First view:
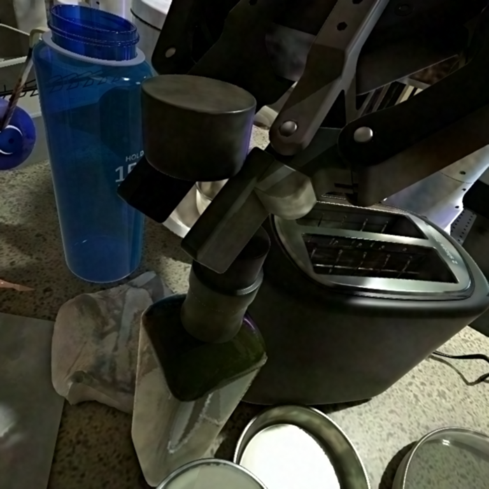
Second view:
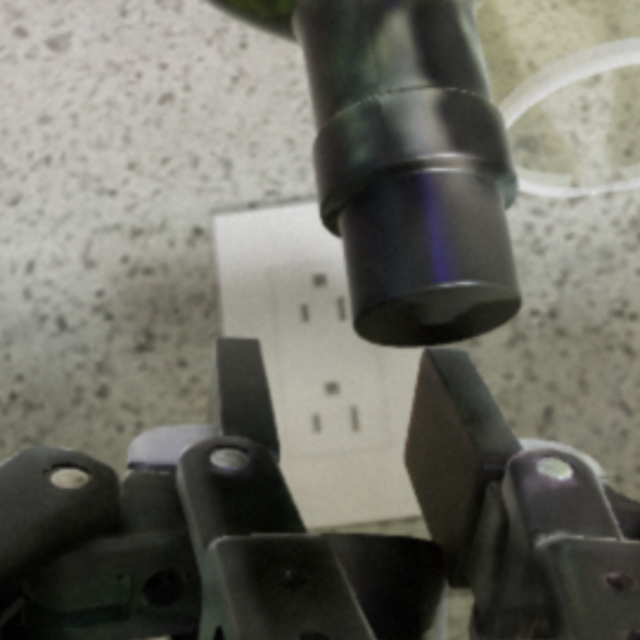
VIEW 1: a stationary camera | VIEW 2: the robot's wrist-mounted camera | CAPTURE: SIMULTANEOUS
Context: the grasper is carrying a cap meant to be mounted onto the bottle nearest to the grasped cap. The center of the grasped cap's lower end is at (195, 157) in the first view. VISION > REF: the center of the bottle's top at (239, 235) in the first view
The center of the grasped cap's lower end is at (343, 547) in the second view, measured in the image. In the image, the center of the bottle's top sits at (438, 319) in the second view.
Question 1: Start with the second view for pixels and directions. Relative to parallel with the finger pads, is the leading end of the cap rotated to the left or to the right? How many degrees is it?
0°

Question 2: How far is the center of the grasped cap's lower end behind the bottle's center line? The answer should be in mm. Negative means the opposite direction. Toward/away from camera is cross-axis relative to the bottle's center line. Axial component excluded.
12.0

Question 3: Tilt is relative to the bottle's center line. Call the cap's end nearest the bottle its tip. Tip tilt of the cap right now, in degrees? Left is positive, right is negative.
-7°

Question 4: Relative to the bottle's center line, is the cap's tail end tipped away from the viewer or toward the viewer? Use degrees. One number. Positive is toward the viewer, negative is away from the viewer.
0

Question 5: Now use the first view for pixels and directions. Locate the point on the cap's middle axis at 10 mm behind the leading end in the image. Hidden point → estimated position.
(198, 124)

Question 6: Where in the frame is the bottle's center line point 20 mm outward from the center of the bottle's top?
(254, 192)

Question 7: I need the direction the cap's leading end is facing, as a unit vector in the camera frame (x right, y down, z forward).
[-0.16, 0.75, 0.64]

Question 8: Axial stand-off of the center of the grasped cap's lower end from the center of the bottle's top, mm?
28.6 mm

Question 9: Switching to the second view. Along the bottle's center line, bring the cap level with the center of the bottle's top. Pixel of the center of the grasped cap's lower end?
(324, 361)

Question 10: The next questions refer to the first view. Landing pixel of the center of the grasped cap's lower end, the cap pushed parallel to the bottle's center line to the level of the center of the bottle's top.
(183, 227)

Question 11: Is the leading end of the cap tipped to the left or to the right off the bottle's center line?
Right

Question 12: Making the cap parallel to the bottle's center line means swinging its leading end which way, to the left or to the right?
Left

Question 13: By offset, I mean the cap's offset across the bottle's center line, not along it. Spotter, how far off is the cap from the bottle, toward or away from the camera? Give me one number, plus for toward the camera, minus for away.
+4.4 mm

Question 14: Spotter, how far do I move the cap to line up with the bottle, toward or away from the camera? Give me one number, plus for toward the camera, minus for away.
-4.4 mm
